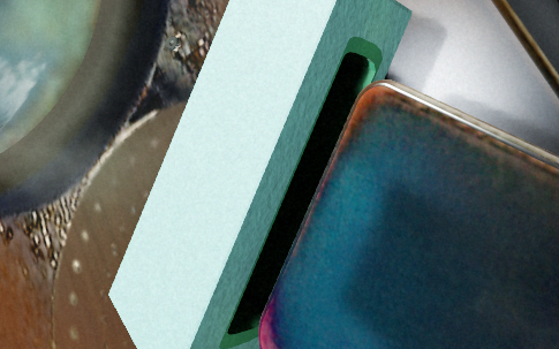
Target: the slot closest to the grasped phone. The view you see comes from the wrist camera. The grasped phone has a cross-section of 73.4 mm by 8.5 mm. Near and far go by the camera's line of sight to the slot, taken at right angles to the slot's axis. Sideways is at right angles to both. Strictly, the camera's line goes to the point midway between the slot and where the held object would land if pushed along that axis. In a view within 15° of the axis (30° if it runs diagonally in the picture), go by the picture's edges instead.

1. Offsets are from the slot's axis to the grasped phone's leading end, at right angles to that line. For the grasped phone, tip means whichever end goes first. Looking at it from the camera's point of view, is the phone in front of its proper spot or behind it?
front
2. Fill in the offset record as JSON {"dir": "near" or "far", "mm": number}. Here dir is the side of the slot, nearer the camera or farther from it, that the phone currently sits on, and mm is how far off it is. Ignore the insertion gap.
{"dir": "near", "mm": 2.4}
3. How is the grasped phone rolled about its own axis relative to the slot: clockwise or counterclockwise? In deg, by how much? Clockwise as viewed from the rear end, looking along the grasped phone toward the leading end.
Clockwise, 0.5°
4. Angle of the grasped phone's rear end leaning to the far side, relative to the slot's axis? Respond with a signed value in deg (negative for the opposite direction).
-0.2
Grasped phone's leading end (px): (316, 206)
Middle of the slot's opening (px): (305, 194)
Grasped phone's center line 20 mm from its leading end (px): (373, 254)
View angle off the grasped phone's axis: 54.6°
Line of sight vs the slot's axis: 52.7°
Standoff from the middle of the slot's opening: 6.9 mm
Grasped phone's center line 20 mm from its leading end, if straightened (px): (374, 253)
